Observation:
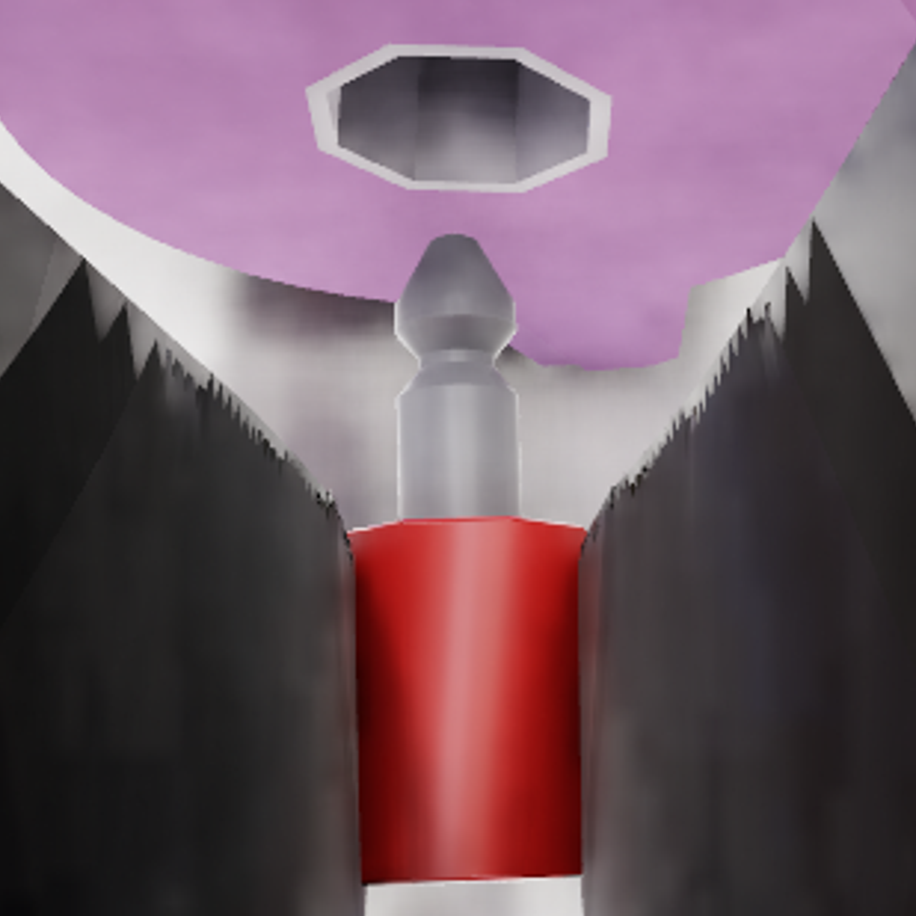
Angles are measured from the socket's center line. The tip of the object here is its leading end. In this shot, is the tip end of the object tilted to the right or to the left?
It's tilted to the left.

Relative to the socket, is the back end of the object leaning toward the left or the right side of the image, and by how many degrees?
Toward the right side, 4 degrees

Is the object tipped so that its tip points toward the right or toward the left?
Its tip points toward the left.

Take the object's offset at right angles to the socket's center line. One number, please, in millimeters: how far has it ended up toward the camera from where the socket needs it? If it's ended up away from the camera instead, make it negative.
-3.8 mm

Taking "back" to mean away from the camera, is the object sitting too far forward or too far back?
too far back

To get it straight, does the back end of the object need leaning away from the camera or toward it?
Toward the camera

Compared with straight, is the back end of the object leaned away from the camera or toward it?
Away from the camera

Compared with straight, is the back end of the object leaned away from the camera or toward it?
Away from the camera
